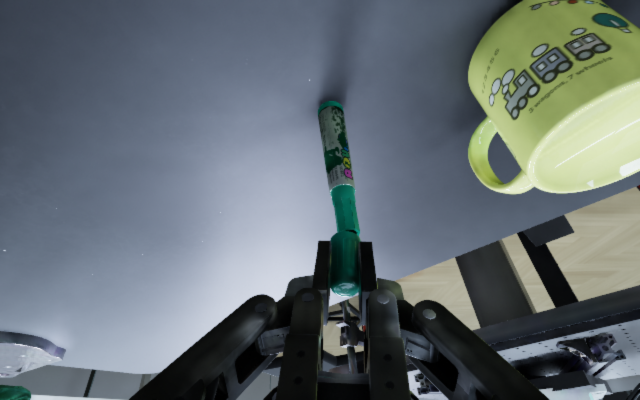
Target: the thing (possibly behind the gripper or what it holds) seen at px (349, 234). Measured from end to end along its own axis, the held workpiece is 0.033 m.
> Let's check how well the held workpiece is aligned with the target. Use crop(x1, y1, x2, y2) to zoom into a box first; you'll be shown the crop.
crop(270, 200, 390, 320)
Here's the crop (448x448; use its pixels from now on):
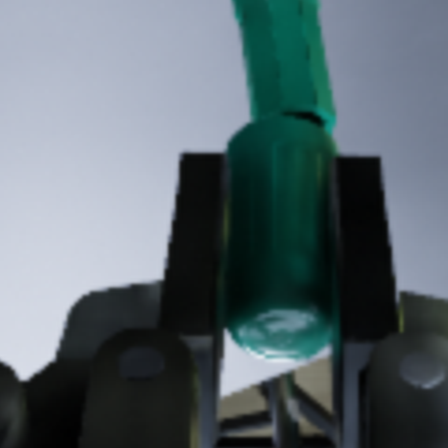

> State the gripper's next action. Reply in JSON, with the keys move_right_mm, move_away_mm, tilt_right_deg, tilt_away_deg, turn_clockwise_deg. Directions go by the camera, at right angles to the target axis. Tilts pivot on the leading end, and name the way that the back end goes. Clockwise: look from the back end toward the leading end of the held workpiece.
{"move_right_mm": 2.5, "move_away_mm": 0.6, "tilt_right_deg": 5, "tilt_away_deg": 16, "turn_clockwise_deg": 0}
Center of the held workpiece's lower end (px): (282, 157)
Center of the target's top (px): (294, 128)
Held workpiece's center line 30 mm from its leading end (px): (282, 316)
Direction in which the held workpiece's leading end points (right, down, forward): [0.06, -0.59, 0.80]
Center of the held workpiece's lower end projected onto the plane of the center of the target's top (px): (278, 128)
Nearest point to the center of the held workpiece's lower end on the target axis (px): (299, 157)
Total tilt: 17°
